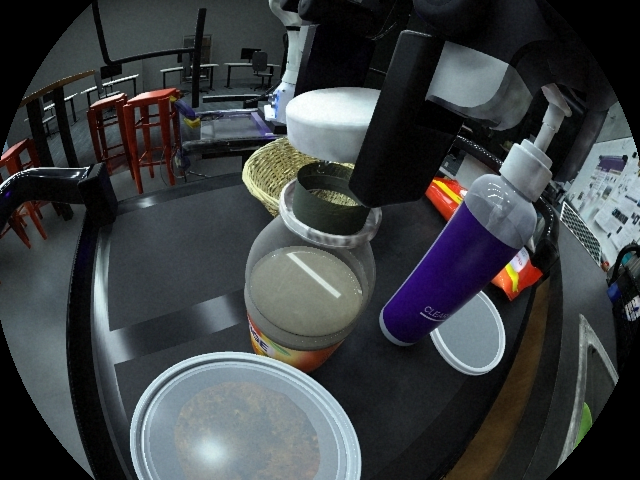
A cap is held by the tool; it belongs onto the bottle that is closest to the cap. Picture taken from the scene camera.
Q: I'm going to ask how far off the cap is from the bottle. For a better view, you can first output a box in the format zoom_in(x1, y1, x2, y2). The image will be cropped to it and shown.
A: zoom_in(200, 60, 410, 270)
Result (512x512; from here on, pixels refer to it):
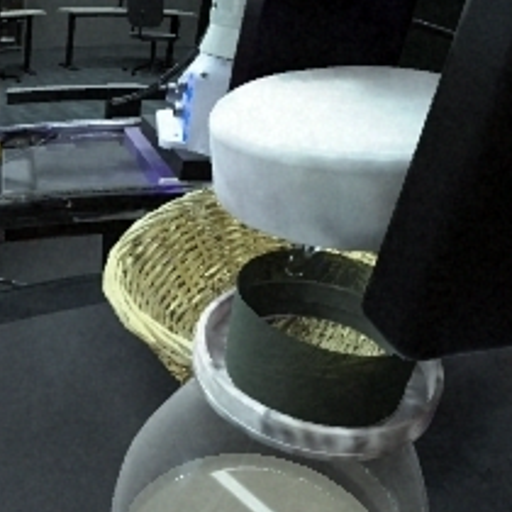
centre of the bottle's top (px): (326, 342)
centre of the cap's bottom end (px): (370, 174)
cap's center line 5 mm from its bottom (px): (371, 134)
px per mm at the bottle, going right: 7.3
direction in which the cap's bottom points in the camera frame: [0.04, 0.62, 0.78]
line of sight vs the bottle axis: 57°
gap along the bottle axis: 24.3 mm
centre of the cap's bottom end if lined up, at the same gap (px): (376, 175)
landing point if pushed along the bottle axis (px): (321, 342)
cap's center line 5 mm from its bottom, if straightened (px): (381, 134)
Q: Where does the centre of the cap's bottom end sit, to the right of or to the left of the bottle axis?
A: left
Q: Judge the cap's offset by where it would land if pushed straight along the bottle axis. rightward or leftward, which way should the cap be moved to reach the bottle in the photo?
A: rightward
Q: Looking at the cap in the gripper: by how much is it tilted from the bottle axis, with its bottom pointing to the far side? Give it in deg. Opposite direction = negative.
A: 10
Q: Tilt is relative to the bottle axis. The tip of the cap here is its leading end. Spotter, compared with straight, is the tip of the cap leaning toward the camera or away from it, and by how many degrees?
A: Away from the camera, 10°
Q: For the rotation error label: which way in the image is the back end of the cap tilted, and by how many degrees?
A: Left, 12°
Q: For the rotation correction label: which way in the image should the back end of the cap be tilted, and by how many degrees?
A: Right, 12°
